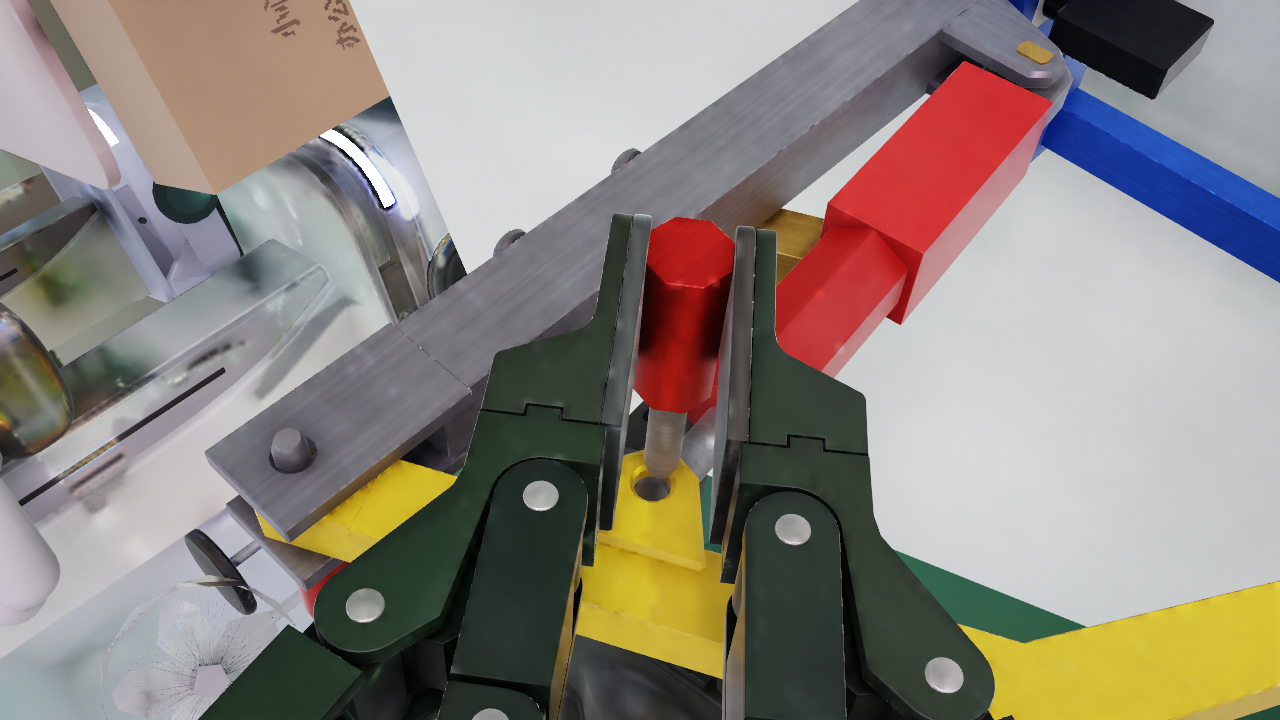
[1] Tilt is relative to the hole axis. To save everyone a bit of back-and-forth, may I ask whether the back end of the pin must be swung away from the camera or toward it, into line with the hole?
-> Away
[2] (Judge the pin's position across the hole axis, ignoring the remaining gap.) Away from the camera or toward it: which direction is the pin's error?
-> Away from the camera.
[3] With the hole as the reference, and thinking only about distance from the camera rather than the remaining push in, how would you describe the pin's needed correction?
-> Closer to the camera
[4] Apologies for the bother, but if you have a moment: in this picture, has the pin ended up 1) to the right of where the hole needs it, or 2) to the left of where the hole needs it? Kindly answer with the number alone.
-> 1
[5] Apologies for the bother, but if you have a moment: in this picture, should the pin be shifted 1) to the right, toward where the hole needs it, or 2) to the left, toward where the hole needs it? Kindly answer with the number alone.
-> 2
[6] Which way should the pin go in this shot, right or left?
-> It should go left.
